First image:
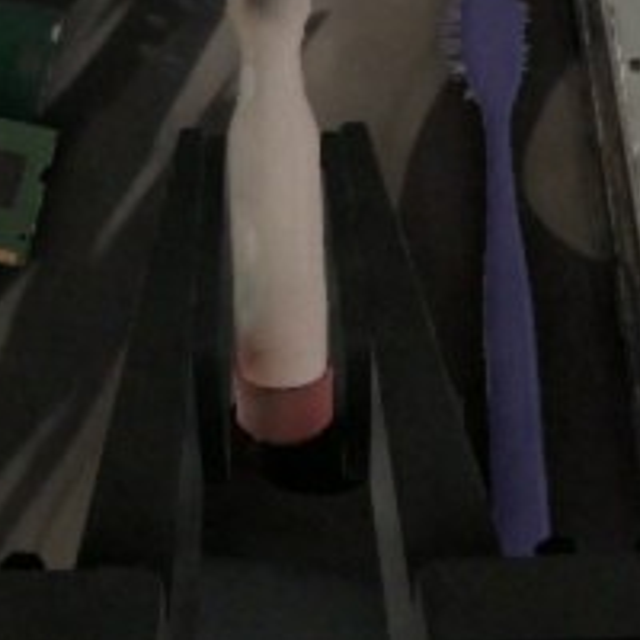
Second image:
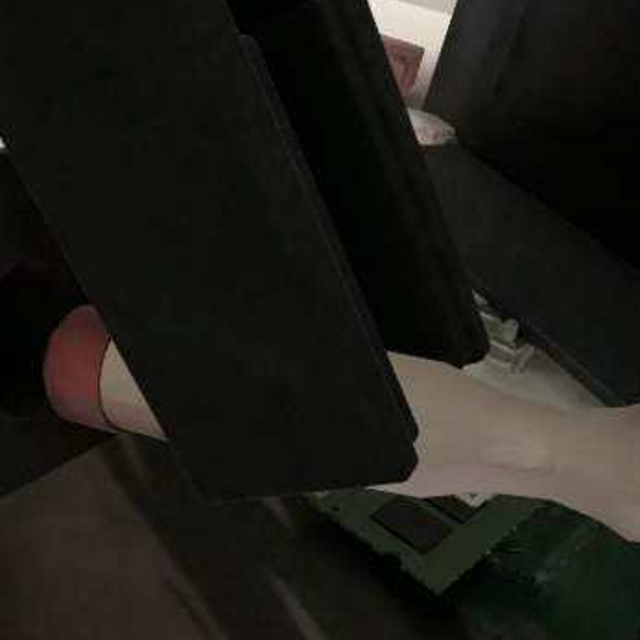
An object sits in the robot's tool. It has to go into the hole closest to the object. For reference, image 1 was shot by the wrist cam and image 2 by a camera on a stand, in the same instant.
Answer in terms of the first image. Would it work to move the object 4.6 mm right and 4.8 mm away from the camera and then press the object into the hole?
No. That move goes the wrong way. Tilt the object's tail end 7 deg towards the camera, pivoting on its leading end. Move the object 4.6 mm right and 4.8 mm towards the camera. Then push it straight in.
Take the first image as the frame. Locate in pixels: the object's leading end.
x=284, y=422
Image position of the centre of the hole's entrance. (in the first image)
x=315, y=448
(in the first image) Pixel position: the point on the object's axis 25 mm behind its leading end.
x=278, y=264
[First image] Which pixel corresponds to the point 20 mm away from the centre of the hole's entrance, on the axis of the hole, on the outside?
x=314, y=325
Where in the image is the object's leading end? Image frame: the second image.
x=71, y=361
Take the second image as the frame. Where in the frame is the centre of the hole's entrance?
x=36, y=341
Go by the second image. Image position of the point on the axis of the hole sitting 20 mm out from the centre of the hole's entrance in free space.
x=172, y=350
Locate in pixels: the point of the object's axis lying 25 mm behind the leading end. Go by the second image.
x=250, y=395
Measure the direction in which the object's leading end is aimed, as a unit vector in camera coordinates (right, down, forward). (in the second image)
[-0.82, -0.16, 0.55]
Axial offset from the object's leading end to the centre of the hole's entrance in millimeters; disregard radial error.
0.7 mm
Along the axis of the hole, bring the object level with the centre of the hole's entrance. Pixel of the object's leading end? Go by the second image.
x=67, y=361
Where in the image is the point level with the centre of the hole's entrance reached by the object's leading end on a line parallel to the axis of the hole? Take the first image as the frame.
x=284, y=426
